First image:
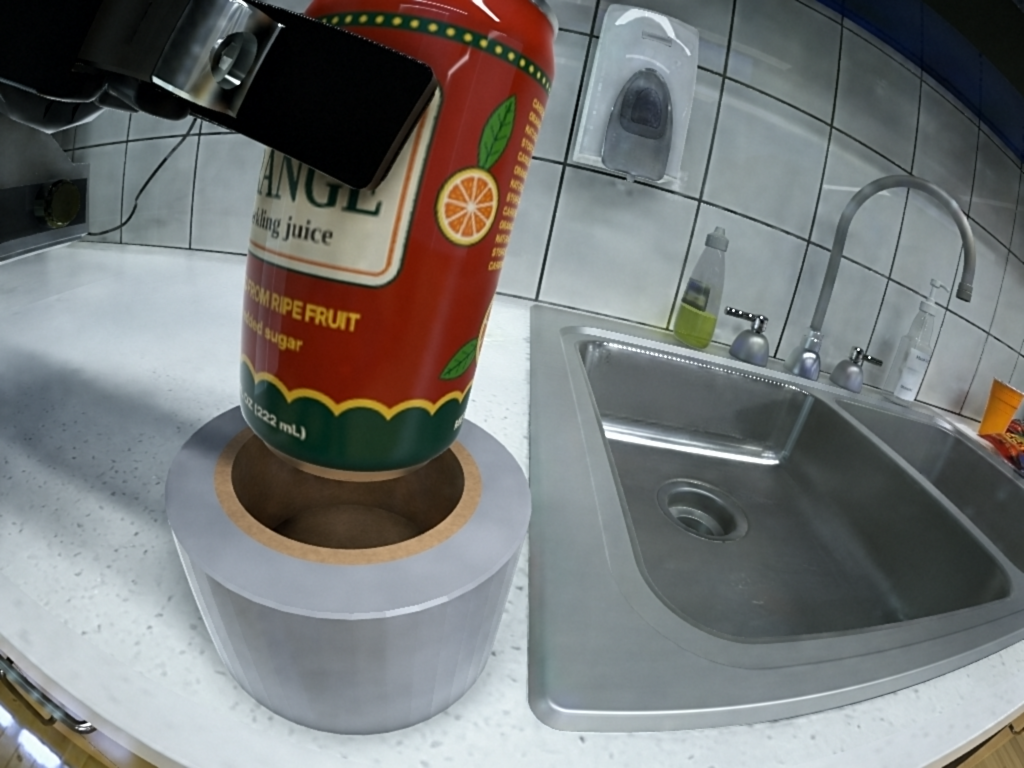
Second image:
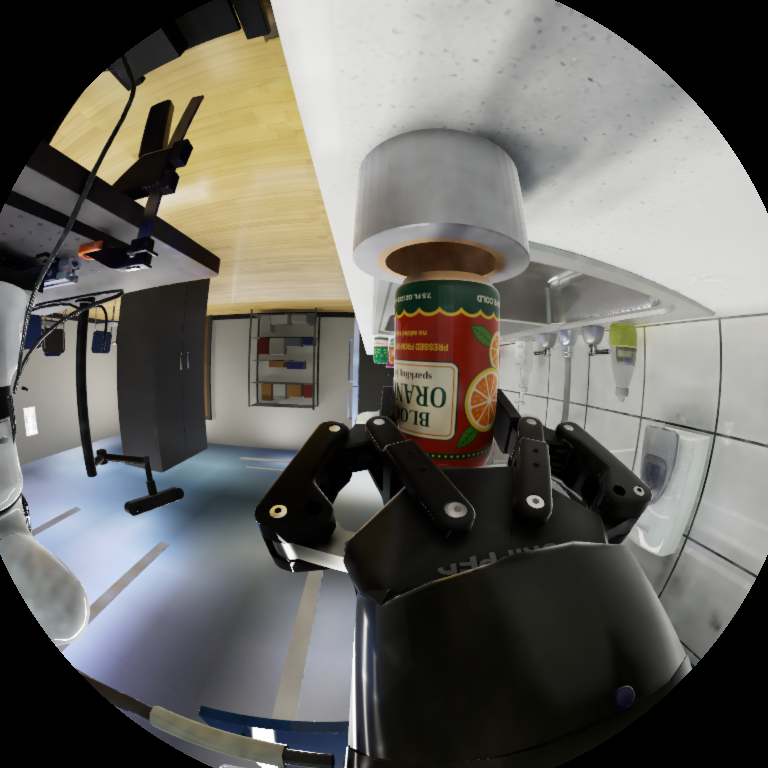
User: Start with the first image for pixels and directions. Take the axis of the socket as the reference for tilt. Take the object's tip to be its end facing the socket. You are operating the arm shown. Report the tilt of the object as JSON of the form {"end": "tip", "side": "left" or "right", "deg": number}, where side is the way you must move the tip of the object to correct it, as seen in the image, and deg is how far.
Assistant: {"end": "tip", "side": "right", "deg": 4}
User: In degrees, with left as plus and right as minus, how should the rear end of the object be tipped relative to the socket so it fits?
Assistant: +4°
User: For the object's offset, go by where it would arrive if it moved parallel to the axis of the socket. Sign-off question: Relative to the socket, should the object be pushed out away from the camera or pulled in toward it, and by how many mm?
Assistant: In toward the camera, 3.2 mm
